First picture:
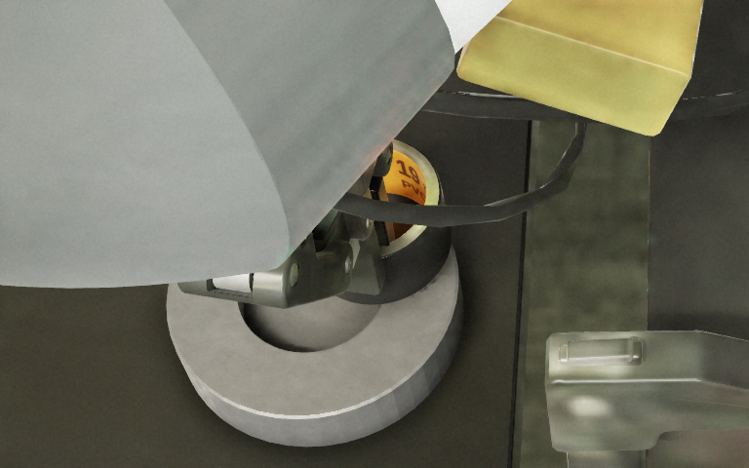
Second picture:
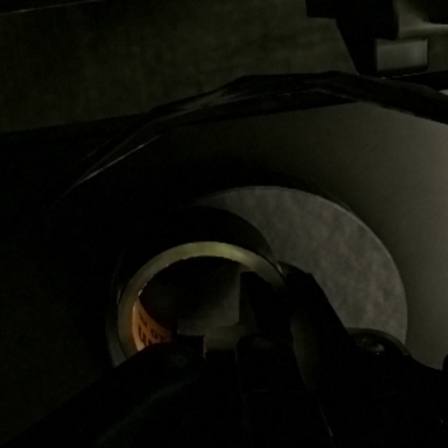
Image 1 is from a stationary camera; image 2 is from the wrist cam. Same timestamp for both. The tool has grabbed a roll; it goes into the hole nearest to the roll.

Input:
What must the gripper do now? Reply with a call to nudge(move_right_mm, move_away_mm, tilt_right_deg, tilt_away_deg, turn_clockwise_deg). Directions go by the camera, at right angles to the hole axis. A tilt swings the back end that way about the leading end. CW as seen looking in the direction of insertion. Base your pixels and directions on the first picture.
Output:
nudge(-24.1, -7.8, 1, -1, 0)
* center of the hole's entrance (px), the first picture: [310, 285]
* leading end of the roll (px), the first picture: [378, 242]
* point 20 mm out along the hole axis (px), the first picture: [299, 250]
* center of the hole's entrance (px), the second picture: [255, 330]
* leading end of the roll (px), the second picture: [197, 279]
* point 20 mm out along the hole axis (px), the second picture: [265, 366]
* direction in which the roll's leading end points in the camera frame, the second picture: [0.04, -0.28, 0.96]
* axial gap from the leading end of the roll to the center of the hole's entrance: 1.5 mm
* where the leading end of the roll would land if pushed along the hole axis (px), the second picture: [197, 277]
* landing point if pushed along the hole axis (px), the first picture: [378, 245]
